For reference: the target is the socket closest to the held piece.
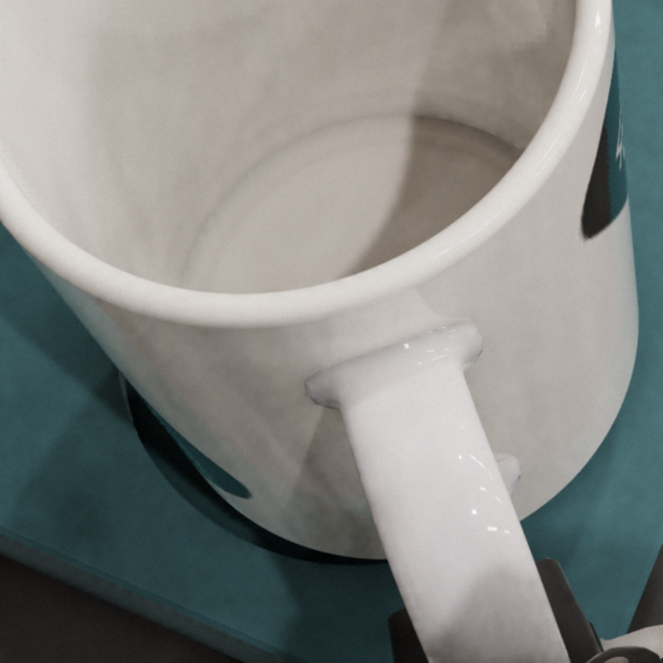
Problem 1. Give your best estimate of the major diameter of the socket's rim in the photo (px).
475
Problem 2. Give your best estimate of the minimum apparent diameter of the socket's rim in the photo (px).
449
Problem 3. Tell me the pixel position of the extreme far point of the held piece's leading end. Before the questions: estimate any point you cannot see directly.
[389, 116]
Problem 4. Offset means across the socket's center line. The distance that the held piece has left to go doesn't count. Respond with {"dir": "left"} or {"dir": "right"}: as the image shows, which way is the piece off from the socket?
{"dir": "right"}
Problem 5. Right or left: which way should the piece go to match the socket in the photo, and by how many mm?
Left, 7.6 mm
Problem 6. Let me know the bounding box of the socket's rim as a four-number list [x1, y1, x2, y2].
[115, 113, 588, 564]
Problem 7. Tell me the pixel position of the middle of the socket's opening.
[352, 330]
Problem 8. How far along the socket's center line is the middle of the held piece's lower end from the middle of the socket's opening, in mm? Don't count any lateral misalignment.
12.7 mm
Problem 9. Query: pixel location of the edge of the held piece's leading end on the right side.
[638, 304]
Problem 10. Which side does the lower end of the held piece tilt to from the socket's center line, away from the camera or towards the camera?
Towards
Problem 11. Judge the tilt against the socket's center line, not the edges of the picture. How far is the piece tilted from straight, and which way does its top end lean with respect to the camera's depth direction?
6 degrees, top end away from the camera
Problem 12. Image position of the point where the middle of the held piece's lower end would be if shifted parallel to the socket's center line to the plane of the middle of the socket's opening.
[395, 349]
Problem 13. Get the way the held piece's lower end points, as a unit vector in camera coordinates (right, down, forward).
[0.19, 0.39, 0.90]
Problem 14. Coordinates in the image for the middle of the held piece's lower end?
[394, 328]
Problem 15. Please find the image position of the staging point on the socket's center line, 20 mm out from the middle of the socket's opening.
[349, 295]
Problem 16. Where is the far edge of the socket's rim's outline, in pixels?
[344, 112]
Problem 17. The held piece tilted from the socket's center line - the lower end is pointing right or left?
Right
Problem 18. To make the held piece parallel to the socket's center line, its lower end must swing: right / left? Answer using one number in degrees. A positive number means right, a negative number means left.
-9
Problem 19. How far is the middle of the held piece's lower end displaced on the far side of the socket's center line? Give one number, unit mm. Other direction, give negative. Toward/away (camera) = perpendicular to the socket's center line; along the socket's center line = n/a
-3.9
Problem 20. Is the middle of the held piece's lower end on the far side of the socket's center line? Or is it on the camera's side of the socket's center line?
Camera's side
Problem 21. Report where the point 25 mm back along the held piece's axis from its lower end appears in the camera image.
[370, 269]
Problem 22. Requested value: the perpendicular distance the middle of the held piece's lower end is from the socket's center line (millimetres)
8.6
